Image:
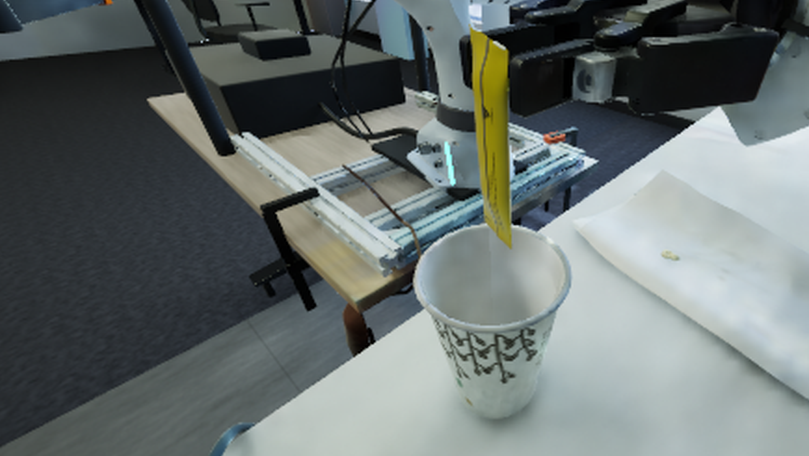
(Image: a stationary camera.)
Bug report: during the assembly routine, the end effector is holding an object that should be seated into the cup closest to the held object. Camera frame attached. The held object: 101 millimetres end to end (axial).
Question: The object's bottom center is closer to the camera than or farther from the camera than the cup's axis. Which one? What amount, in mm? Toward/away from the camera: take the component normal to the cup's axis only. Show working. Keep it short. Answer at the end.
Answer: Bottom at (497, 235), cup at (494, 268)
Gap along the axis ≈ 21.0 mm
Pushed straight in, it lands at (497, 264)
Its miss has a component of 4.3 px farther from the camera
Scale that way ≈ 1.16 px/mm
Offset = 4.3 / 1.16 = 3.7 mm
So: Farther, 3.7 mm
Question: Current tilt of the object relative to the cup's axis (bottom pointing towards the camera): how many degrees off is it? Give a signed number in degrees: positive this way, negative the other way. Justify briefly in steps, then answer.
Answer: If it were straight, the object would be seen about 53° from end-on
It's seen about 50° from end-on
Its rear end leans 53 - 50 = 3° closer to the camera, so its bottom points farther from the camera
So: -3
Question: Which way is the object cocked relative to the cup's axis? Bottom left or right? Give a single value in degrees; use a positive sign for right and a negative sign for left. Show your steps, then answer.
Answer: Bottom at (497, 235)
50 mm back along its center line: (492, 153)
If it were straight, that would be at (495, 151)
The difference has a component of 3.1 px left
At about 2.15 px/mm, that's 3.1 / 2.15 = 1.4 mm
Its rear end leans asin(1.4 / 50) = 2° that way, so its bottom points right
So: 2
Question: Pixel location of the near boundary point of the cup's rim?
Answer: (495, 325)
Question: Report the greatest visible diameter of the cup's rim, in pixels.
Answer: 145 px
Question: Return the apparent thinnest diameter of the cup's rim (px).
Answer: 98 px
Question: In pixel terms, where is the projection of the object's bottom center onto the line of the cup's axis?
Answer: (493, 240)
